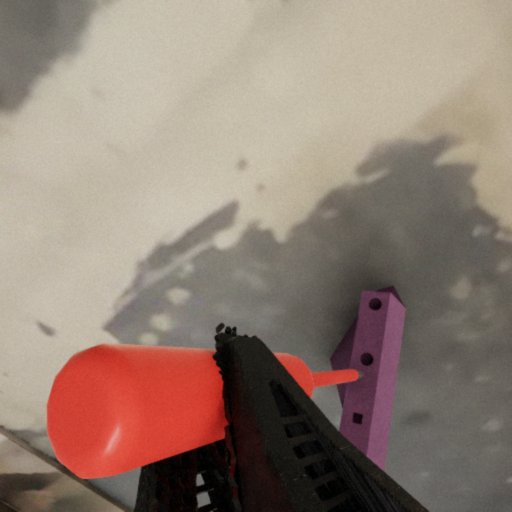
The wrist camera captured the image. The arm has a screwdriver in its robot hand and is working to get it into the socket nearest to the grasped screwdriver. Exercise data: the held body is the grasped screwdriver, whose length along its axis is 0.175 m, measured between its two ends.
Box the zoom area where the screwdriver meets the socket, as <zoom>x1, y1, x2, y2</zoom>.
<zoom>300, 330, 400, 430</zoom>
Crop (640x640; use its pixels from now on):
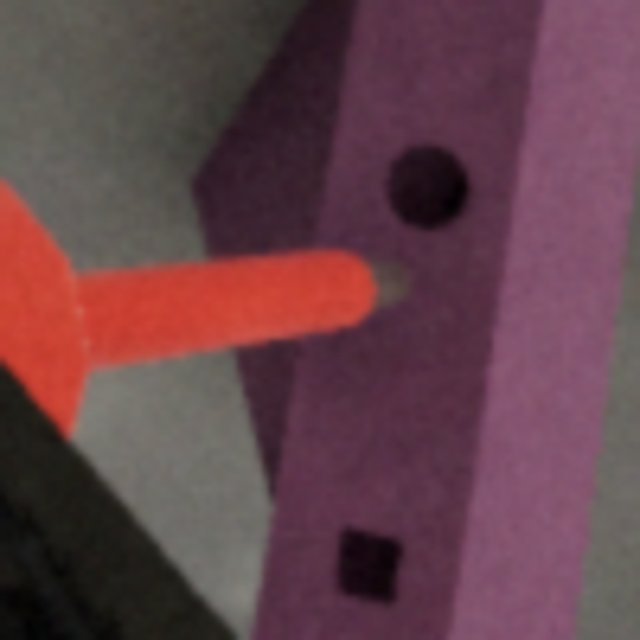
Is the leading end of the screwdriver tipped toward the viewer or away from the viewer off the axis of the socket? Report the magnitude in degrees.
away, 5°
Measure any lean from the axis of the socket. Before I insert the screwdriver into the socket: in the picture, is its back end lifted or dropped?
Dropped
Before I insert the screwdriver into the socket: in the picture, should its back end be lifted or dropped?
Lifted
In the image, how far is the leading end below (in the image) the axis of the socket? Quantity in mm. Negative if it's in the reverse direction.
8.3
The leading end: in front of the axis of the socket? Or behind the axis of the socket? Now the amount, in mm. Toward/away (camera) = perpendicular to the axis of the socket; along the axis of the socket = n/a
in front, 2.6 mm
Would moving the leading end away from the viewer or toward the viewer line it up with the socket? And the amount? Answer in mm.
away, 2.6 mm
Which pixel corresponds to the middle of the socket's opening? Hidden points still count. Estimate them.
[426, 187]
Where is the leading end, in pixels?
[392, 281]
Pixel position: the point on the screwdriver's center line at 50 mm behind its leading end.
[171, 311]
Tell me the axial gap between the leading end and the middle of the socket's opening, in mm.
6.2 mm
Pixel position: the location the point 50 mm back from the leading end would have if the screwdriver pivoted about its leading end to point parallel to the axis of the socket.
[154, 181]
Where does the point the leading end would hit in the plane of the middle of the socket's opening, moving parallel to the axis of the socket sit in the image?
[416, 291]
